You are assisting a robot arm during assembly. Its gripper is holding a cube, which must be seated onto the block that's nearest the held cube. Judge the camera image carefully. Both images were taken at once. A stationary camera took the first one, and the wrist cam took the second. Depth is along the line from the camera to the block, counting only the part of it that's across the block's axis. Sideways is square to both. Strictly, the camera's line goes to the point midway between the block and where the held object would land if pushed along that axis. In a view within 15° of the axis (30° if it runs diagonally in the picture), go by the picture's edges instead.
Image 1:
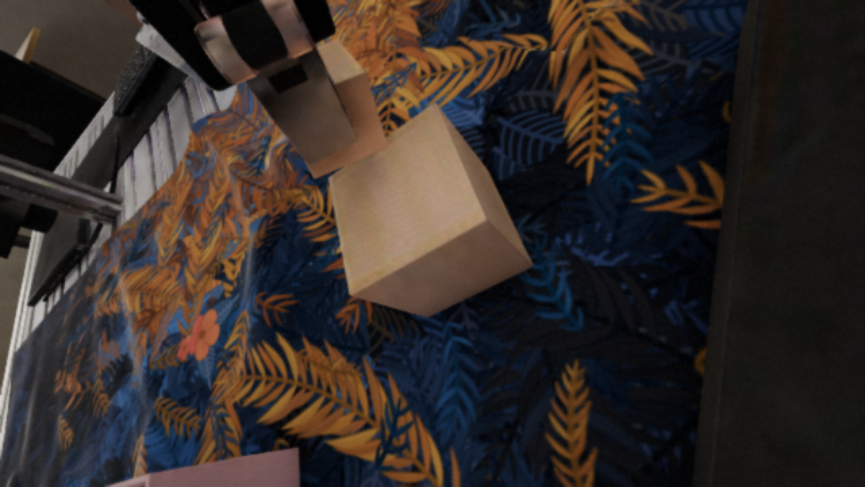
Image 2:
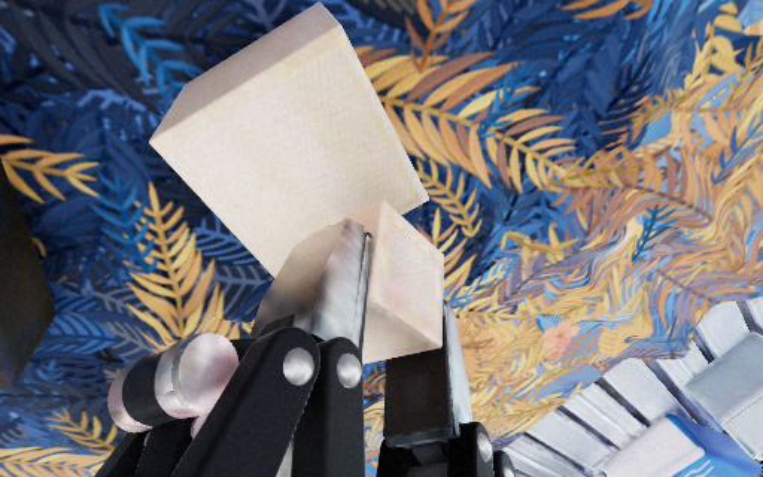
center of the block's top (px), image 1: x=393, y=195
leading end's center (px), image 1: x=340, y=142
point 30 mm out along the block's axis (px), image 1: x=339, y=155
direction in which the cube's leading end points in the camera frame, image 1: [0.14, 0.59, 0.80]
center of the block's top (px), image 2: x=304, y=174
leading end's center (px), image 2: x=375, y=244
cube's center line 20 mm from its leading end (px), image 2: x=367, y=303
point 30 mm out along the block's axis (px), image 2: x=312, y=227
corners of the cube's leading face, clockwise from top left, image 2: x=305, y=234, x=382, y=197, x=445, y=254, x=370, y=281
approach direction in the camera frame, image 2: [-0.21, -0.55, 0.81]
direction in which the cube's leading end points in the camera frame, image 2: [0.11, -0.79, 0.61]
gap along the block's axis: 15.5 mm
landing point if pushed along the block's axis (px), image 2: x=366, y=218
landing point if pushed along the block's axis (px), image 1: x=365, y=162

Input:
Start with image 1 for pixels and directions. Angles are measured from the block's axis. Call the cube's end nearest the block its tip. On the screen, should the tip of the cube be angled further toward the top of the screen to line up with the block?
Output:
Yes

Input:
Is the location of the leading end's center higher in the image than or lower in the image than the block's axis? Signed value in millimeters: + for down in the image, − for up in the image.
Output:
-3.9

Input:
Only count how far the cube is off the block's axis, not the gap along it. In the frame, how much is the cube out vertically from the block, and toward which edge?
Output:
3.9 mm, toward the top edge

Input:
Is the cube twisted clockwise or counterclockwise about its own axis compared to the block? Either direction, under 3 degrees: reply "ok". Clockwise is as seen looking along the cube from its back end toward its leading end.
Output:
counterclockwise

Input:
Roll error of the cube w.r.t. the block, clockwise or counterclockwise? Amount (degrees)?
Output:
counterclockwise, 14 degrees

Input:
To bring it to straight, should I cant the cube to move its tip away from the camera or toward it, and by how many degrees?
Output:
Tip toward the camera, 4°

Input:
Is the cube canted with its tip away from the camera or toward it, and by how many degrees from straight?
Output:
Tip away from the camera, 4°

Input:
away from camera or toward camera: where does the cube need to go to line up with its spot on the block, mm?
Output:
toward camera, 25.1 mm

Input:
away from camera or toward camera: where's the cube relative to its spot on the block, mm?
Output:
away from camera, 25.1 mm

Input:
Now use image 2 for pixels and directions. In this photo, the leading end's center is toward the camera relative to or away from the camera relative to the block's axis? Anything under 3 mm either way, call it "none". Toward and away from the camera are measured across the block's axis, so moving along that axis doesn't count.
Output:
away

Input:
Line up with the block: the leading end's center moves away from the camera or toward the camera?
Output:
toward
